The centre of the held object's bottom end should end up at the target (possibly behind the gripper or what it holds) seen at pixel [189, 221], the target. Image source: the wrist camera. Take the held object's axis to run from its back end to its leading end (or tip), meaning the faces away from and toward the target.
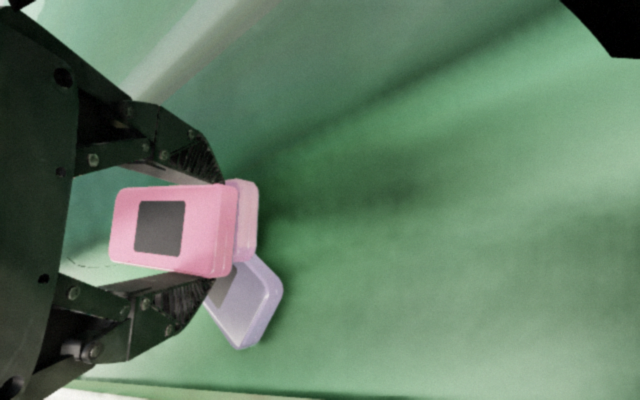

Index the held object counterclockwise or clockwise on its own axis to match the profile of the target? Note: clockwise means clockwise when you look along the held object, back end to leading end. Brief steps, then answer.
Across its leading end, its midline runs from [175, 266] to [183, 191]
Matched to the target, that would run from [176, 266] to [182, 191]
So it's rolled about 2° clockwise
Final answer: Counterclockwise

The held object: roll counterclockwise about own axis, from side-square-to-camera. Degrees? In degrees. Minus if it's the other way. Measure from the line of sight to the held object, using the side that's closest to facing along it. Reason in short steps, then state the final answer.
Across its leading end, its midline runs from [175, 266] to [183, 191]
Square to the camera, that would run from [175, 266] to [183, 191]
So it's rolled about 0°
Final answer: 0

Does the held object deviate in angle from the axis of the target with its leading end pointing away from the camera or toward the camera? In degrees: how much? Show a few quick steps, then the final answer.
Leading end at [179, 228]
10 mm back along its center line: [165, 227]
If it were straight, that would be at [164, 227]
The difference has a component of 0.9 px toward the camera
At about 0.78 px/mm, that's 0.9 / 0.78 = 1.2 mm
Its back end leans asin(1.2 / 10) = 7° that way, so its leading end points away from the camera
Final answer: Away, 7°

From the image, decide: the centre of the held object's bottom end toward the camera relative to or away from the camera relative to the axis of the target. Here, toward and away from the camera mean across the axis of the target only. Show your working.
Leading end at [179, 228], target at [189, 221]
Gap along the axis ≈ 8.7 mm
Pushed straight on, it lands at [190, 229]
Its miss has a component of 2.2 px toward the camera
Scale that way ≈ 0.79 px/mm
Offset = 2.2 / 0.79 = 2.8 mm
Final answer: Toward
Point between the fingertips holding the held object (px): [205, 229]
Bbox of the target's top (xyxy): [148, 176, 242, 263]
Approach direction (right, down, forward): [0.57, 0.13, 0.81]
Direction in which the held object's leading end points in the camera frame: [0.47, 0.13, 0.87]
